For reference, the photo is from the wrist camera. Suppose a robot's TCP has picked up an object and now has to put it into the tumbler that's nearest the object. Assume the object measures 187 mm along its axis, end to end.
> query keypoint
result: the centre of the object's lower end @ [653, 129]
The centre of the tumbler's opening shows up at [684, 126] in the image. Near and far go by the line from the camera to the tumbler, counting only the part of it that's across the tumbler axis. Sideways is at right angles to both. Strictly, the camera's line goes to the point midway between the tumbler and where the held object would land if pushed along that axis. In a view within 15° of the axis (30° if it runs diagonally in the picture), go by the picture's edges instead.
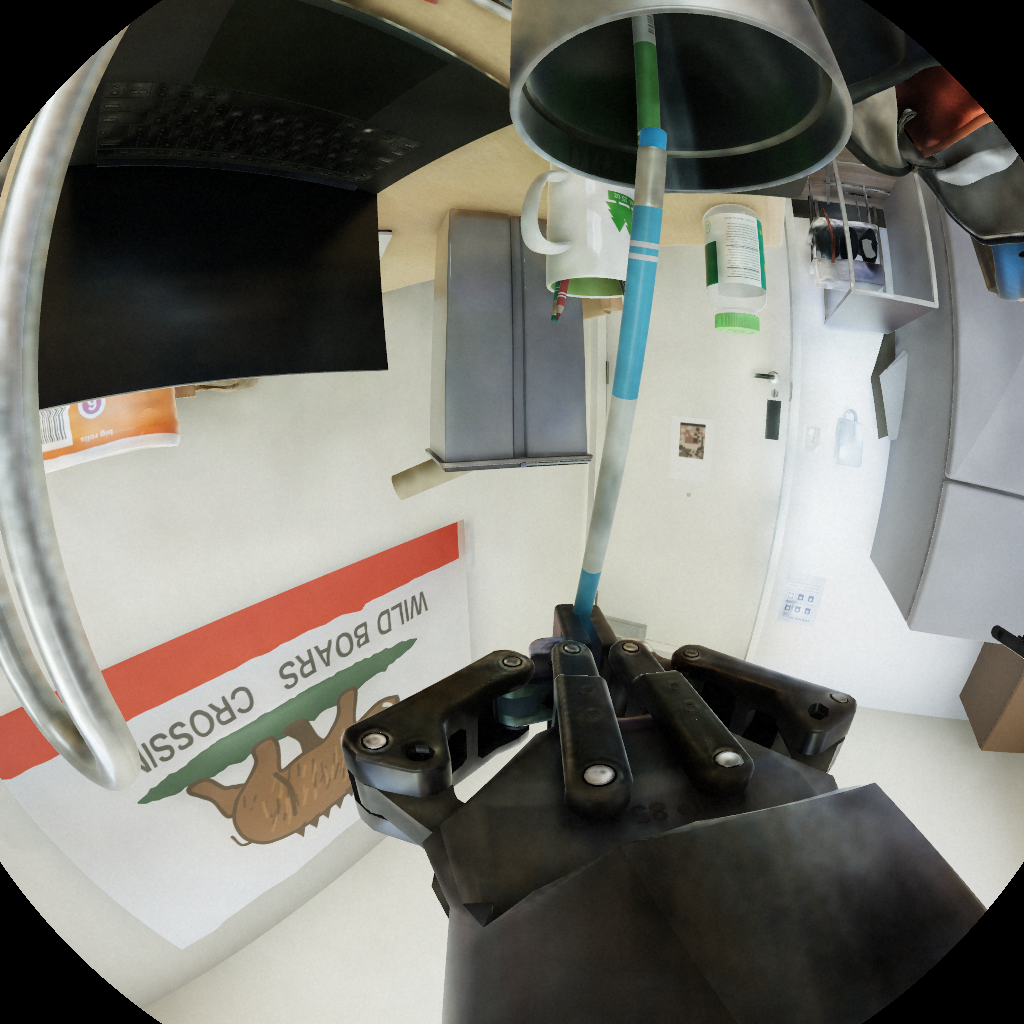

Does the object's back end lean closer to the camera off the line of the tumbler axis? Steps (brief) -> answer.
If it were straight, the object would be seen about 55° from end-on
It's seen about 73° from end-on
Its back end leans 73 - 55 = 18° farther from the camera, so its leading end points closer to the camera
So: No

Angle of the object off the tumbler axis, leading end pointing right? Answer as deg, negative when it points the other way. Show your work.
Leading end at [653, 129]
50 mm back along its center line: [634, 326]
If it were straight, that would be at [665, 330]
The difference has a component of 36.1 px left
At about 4.39 px/mm, that's 36.1 / 4.39 = 8.2 mm
Its back end leans asin(8.2 / 50) = 9° that way, so its leading end points right
So: 9
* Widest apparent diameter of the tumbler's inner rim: 328 px
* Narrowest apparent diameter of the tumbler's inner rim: 176 px
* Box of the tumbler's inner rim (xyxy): [517, 16, 845, 192]
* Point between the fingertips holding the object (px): [575, 624]
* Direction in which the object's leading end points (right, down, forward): [0.04, -0.81, -0.59]
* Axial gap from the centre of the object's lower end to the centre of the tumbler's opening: 2.2 mm
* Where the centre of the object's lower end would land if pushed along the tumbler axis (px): [652, 122]
